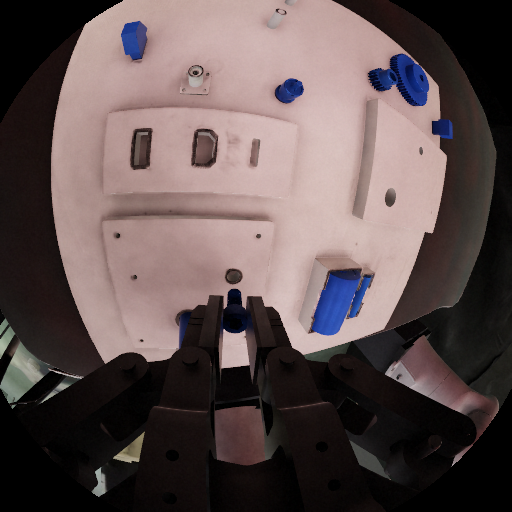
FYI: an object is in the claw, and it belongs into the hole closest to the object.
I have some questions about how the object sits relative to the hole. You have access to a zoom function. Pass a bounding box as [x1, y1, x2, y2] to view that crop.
[170, 240, 270, 340]
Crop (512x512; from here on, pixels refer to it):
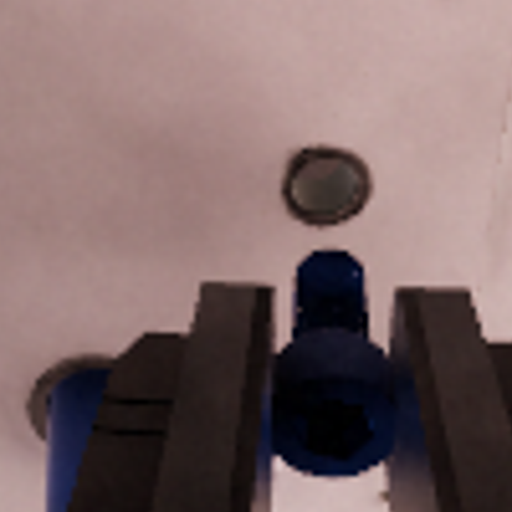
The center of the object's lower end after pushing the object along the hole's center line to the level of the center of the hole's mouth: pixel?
(302, 190)
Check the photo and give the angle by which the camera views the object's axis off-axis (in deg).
31
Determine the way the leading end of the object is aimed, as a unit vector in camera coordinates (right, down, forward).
[-0.11, -0.34, 0.93]
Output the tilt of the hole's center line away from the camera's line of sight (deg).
31
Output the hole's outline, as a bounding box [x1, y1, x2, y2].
[292, 157, 357, 215]
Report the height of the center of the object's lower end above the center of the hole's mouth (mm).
20.3
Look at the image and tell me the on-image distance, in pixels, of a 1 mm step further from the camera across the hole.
6.4
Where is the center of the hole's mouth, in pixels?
(325, 187)
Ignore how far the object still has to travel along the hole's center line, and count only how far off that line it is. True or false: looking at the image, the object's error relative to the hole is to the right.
False
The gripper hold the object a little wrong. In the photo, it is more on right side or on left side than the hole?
Left side
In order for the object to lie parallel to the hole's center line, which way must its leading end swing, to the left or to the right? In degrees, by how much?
8° left
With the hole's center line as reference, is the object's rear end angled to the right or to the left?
Left
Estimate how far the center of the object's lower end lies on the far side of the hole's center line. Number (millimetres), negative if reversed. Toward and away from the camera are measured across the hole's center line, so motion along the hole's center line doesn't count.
-0.7
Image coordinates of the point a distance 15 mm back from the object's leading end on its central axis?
(331, 350)
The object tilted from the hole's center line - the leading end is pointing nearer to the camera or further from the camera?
Further
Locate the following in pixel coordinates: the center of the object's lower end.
(329, 276)
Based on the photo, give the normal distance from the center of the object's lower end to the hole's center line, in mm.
3.0
